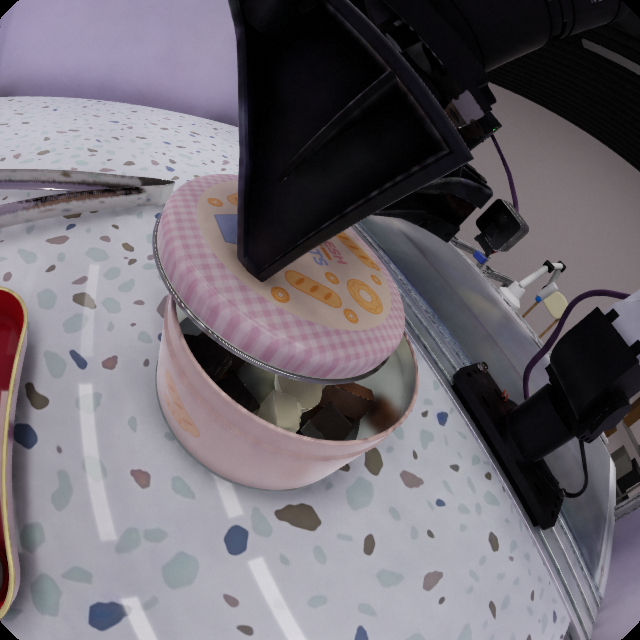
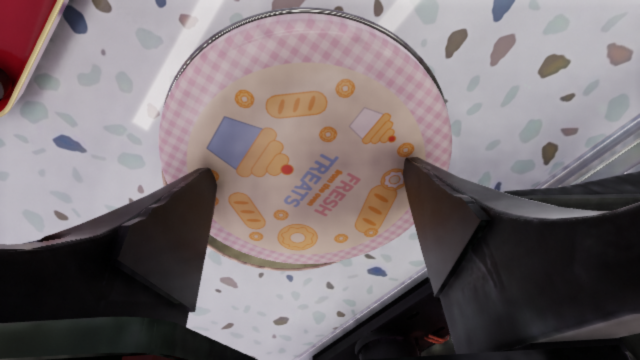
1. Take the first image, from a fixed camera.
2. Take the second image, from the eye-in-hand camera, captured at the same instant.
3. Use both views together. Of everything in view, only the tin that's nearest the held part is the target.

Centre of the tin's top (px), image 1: (311, 314)
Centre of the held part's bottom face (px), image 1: (288, 264)
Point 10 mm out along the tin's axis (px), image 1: (321, 299)
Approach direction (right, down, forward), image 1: [-0.46, 0.67, 0.58]
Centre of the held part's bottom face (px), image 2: (307, 159)
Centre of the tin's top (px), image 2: (285, 190)
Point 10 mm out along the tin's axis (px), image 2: (284, 201)
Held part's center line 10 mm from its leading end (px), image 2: (307, 171)
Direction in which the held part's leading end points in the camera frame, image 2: [-0.03, -0.62, 0.78]
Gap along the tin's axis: 8 mm
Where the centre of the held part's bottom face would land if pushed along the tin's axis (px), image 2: (307, 151)
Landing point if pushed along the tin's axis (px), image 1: (282, 275)
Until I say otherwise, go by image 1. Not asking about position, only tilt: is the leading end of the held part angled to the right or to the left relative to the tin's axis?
Left
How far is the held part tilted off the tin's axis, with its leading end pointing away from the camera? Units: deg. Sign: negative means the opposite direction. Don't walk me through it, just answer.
+0.6
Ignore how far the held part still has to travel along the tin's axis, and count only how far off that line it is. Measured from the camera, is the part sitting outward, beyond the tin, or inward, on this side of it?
Outward
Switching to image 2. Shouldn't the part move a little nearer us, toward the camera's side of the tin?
No
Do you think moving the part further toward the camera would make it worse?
Yes
